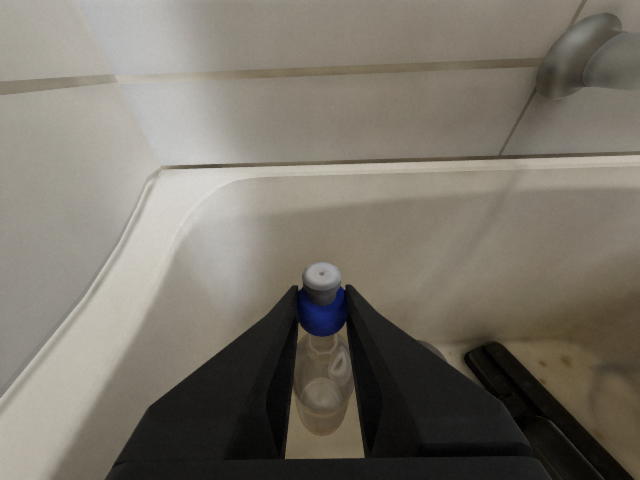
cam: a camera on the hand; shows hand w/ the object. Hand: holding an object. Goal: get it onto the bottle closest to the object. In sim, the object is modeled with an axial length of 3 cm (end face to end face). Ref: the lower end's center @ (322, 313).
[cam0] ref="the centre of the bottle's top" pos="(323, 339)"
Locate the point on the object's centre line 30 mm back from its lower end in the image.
(321, 273)
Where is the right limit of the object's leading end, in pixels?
(346, 314)
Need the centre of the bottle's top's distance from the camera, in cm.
16.3 cm
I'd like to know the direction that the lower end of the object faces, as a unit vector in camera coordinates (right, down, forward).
[0.02, 0.82, 0.57]
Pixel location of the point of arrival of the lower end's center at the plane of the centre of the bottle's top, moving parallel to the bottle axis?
(321, 346)
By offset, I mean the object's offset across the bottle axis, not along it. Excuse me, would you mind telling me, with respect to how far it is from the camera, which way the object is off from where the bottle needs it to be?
Too near the camera
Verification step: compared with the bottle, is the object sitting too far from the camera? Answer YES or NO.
NO
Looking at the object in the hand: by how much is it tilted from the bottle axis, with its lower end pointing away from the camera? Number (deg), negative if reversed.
-6
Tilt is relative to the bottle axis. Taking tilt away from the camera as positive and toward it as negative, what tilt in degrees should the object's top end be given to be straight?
-6°
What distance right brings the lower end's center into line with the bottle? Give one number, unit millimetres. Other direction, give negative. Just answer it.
0.7
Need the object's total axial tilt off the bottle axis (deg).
6°
